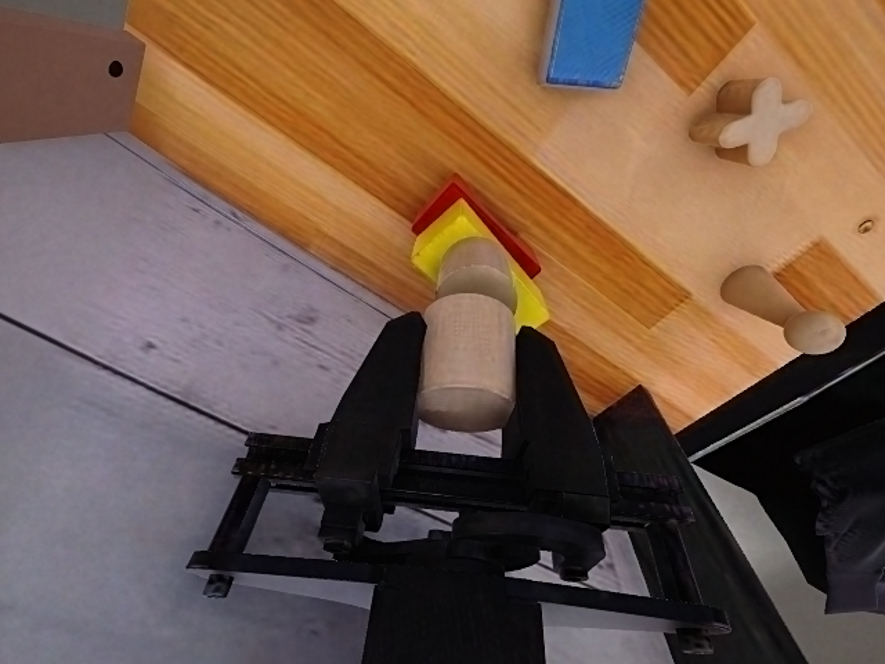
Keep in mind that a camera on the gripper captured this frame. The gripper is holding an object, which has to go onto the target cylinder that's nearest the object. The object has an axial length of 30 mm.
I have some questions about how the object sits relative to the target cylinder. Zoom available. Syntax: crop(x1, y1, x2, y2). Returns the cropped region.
crop(360, 210, 590, 440)
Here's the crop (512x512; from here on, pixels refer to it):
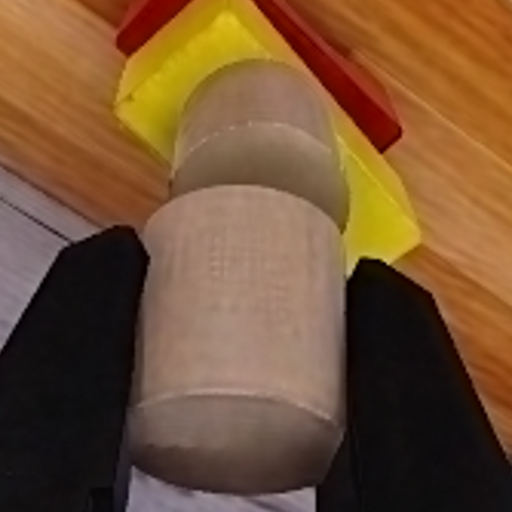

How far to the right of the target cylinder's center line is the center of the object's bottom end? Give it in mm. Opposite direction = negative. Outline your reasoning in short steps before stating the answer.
Leading end at (241, 252), target cylinder at (258, 208)
Gap along the axis ≈ 13.1 mm
Pushed straight on, it lands at (241, 208)
Its miss has a component of 17.7 px to the left
Scale that way ≈ 6.48 px/mm
Offset = 17.7 / 6.48 = 2.7 mm
So: -2.7

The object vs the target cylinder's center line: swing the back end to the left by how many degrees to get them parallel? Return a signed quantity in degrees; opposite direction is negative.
-3

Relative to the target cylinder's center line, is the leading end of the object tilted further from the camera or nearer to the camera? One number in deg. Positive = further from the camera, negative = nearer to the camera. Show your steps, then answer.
Leading end at (241, 252)
30 mm back along its center line: (231, 450)
If it were straight, that would be at (242, 392)
The difference has a component of 70.1 px further from the camera
At about 6.54 px/mm, that's 70.1 / 6.54 = 10.7 mm
Its back end leans asin(10.7 / 30) = 21° that way, so its leading end points nearer to the camera
So: -21
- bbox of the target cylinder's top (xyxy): [168, 122, 350, 286]
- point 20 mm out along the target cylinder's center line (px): (262, 279)
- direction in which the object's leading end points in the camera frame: [0.08, -0.80, 0.59]
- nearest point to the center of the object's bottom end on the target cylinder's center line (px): (260, 252)
